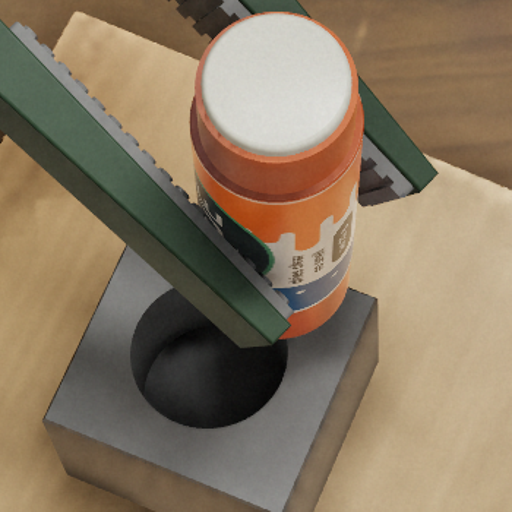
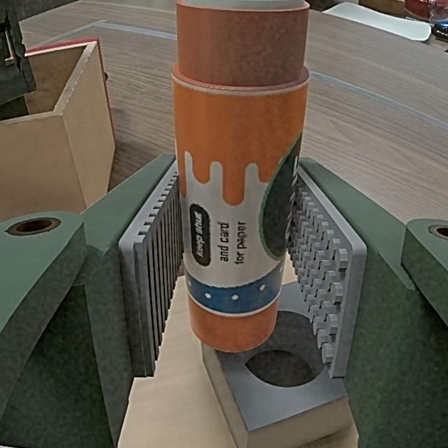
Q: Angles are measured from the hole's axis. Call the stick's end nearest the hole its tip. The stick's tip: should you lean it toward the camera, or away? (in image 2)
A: away
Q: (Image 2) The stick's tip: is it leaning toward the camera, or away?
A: toward
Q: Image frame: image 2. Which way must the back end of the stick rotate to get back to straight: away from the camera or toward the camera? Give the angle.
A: Toward the camera, 4°
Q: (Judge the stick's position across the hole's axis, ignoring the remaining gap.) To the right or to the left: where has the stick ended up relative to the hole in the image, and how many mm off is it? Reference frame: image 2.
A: To the left, 18.1 mm
